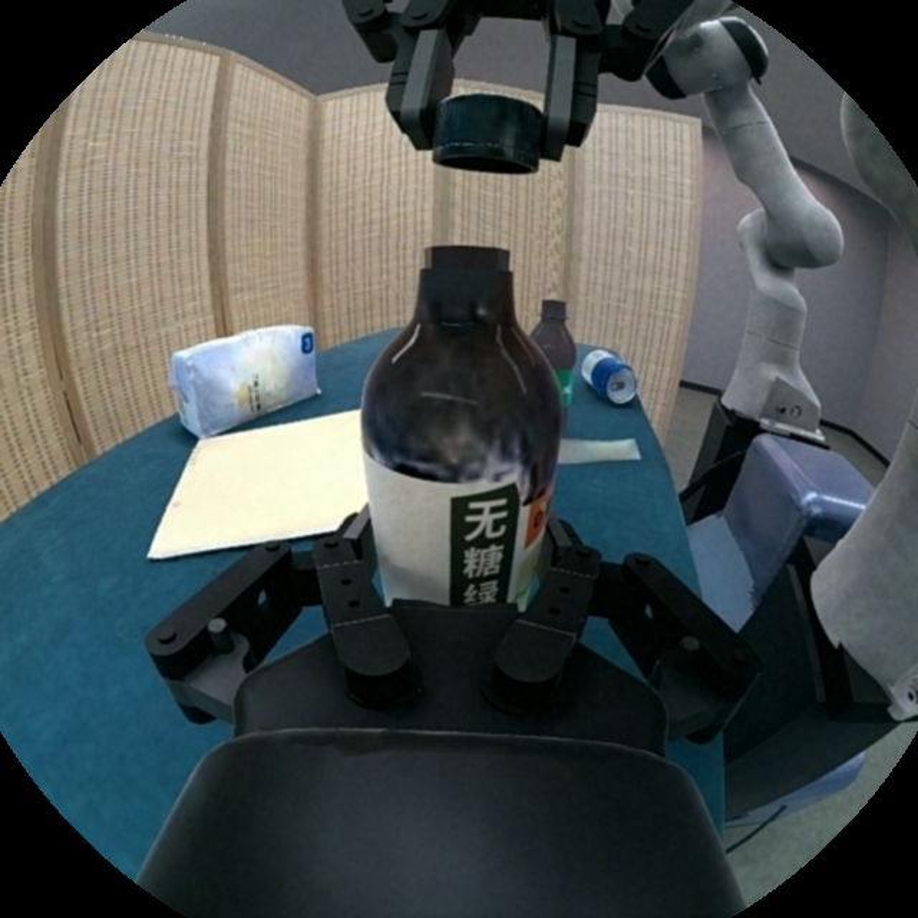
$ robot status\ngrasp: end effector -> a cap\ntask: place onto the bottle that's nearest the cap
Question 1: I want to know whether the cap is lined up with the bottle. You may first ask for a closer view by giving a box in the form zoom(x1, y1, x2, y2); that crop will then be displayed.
zoom(370, 80, 570, 280)
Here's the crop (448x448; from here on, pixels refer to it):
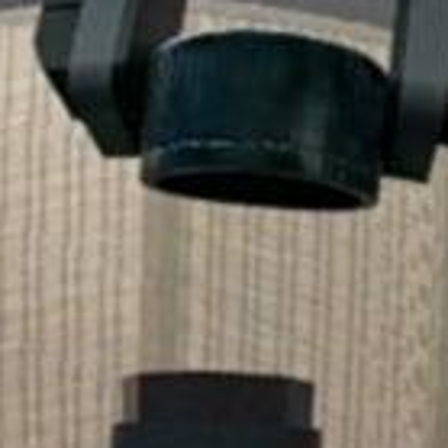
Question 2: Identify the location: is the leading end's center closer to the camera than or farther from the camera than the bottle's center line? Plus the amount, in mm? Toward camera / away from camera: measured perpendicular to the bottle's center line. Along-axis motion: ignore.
Hard to tell from this view: somewhere between 22 mm closer and 2 mm farther. A closer look or another angle would help.
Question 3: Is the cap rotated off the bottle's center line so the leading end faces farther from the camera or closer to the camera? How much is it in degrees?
Farther, 6.9°
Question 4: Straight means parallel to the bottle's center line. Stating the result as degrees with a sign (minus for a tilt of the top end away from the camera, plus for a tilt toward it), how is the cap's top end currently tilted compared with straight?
+6.9°
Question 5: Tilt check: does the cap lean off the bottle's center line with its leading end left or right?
Left
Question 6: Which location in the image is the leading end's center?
(258,191)
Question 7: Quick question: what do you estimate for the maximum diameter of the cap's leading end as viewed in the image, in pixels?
241 px
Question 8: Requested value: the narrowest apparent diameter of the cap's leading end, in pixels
39 px
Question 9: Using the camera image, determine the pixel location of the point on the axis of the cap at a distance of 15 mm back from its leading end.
(268,88)
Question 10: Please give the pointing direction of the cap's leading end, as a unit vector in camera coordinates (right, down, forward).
[-0.08, 0.81, 0.58]
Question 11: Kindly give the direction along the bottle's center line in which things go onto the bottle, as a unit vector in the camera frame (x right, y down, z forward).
[-0.03, 0.88, 0.48]
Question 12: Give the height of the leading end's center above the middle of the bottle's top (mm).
26 mm
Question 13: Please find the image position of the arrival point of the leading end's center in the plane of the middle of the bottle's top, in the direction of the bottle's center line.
(251,378)
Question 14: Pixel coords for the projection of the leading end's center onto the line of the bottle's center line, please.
(225,193)
